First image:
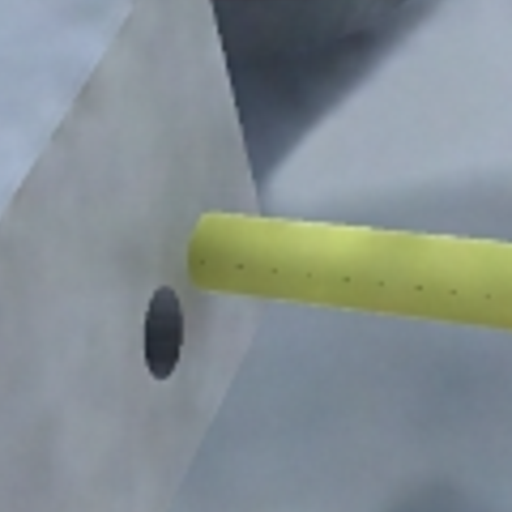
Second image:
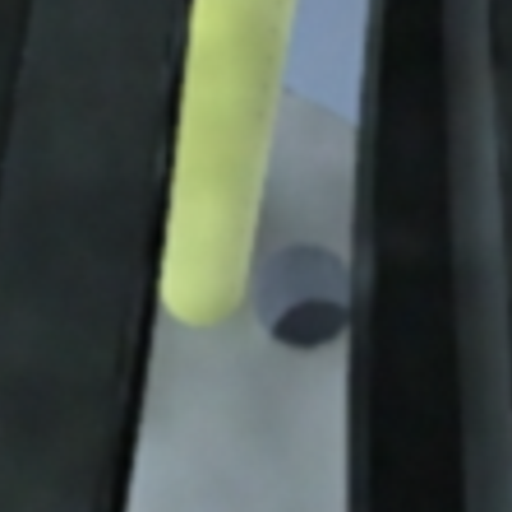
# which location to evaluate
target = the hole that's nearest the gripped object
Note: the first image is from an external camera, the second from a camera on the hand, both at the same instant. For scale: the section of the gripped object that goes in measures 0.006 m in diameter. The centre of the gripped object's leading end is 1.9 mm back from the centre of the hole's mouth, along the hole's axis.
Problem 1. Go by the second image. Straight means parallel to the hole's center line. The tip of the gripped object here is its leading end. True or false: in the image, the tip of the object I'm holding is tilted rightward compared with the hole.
False

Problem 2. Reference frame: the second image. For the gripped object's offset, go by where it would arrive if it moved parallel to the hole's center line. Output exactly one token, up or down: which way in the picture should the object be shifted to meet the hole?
down

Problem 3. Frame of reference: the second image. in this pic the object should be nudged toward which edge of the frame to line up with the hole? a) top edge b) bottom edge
b
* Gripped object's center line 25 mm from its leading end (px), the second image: (211, 204)
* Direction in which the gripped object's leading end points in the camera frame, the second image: [0.03, 0.34, 0.94]
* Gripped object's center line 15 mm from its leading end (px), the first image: (387, 272)
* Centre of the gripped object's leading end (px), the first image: (206, 251)
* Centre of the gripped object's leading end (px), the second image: (201, 282)
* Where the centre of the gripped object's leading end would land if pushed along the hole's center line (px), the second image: (204, 289)
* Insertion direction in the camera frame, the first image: [-0.88, -0.12, 0.47]

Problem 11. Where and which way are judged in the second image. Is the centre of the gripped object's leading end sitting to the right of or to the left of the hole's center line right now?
Left

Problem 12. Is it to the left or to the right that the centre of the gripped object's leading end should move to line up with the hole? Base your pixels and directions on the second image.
Right
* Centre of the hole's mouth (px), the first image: (163, 333)
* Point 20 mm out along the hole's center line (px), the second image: (285, 222)

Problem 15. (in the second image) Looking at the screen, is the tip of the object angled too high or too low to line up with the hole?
Too high
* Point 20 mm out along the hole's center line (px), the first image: (416, 343)
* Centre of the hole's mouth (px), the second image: (304, 295)
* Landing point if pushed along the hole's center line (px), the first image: (183, 251)

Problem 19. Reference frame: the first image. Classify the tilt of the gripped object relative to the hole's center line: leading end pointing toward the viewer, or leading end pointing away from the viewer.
Away

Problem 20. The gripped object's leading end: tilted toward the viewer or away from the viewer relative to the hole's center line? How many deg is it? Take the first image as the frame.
5 degrees away

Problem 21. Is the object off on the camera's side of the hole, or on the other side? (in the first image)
the other side
